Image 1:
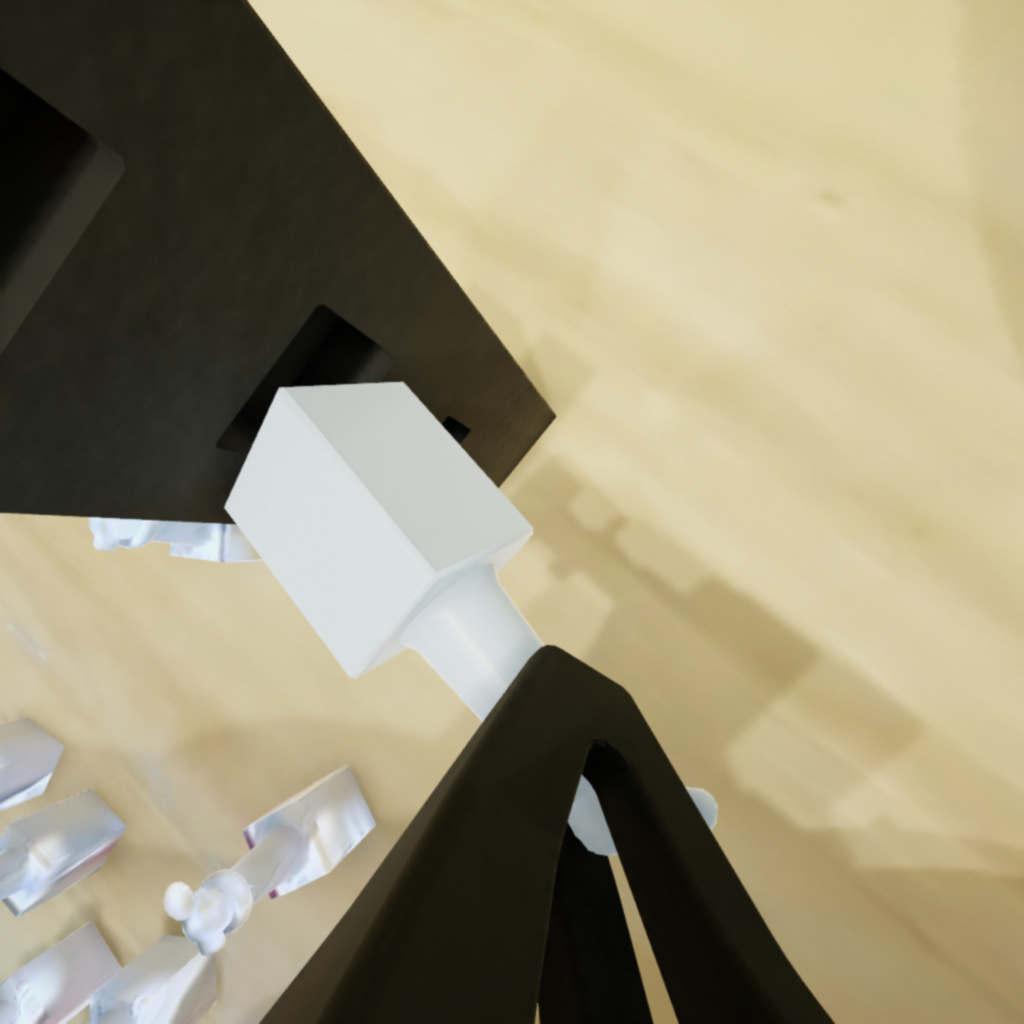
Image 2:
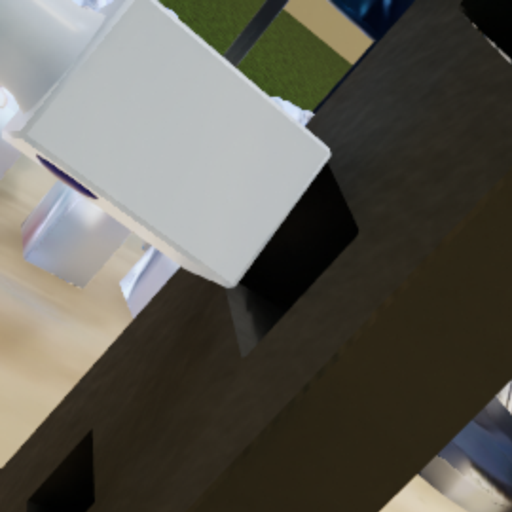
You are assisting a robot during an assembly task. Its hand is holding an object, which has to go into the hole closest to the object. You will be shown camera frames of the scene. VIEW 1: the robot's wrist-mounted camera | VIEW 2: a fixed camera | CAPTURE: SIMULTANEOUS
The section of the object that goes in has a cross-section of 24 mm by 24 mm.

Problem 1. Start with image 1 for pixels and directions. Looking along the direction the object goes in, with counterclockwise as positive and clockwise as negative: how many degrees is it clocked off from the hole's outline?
24°
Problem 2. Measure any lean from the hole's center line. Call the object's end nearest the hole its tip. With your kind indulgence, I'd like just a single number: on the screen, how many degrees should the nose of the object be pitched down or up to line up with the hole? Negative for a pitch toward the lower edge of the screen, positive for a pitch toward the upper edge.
-8°
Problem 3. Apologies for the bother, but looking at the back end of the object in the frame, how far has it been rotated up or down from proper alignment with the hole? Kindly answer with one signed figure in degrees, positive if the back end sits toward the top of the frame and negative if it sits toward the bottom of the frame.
-8°
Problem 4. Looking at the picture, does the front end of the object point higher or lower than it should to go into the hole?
higher
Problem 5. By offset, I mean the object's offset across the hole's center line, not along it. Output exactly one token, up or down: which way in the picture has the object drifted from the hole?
down
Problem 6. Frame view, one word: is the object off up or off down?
down
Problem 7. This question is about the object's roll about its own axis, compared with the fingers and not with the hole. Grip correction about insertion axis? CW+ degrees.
+5°
